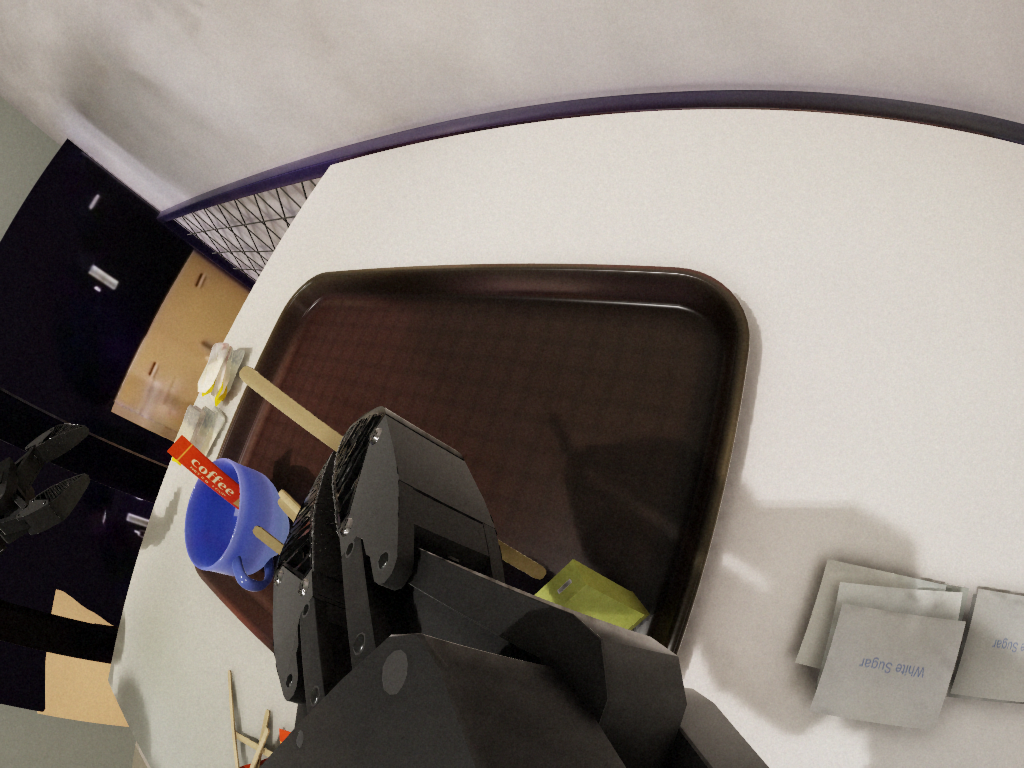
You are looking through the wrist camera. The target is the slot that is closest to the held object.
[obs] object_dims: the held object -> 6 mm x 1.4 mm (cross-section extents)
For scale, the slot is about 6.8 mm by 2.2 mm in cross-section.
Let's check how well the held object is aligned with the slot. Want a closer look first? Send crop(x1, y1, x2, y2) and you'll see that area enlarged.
crop(490, 530, 590, 630)
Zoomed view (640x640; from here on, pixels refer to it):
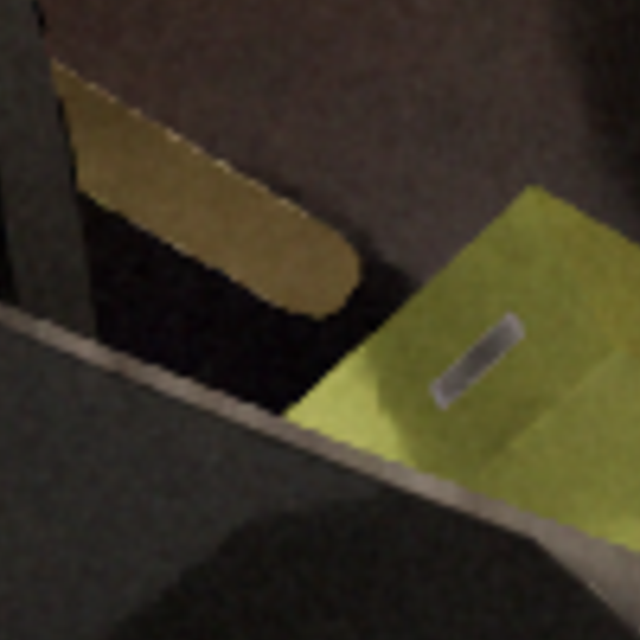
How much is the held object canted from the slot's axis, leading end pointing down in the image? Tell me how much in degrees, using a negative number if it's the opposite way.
1
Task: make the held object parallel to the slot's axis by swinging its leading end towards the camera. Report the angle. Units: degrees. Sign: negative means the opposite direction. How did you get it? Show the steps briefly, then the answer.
If it were straight, the held object would be seen about 51° from end-on
It's seen about 62° from end-on
Its tail end leans 62 - 51 = 11° away from the camera, so its leading end points towards the camera
So: -11
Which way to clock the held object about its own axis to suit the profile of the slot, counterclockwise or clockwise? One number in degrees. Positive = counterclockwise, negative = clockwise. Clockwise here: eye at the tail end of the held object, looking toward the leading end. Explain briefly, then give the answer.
Across its leading end, its midline runs from (325, 323) to (369, 258)
Matched to the slot, that would run from (322, 317) to (373, 264)
So it's rolled about 20° counterclockwise
So: -20
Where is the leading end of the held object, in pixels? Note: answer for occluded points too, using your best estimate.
(347, 291)
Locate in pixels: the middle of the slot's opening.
(476, 360)
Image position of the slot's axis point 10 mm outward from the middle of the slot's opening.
(373, 305)
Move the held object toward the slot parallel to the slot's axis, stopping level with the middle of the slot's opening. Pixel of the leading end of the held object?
(477, 360)
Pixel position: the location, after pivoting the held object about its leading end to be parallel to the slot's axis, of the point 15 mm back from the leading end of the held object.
(177, 198)
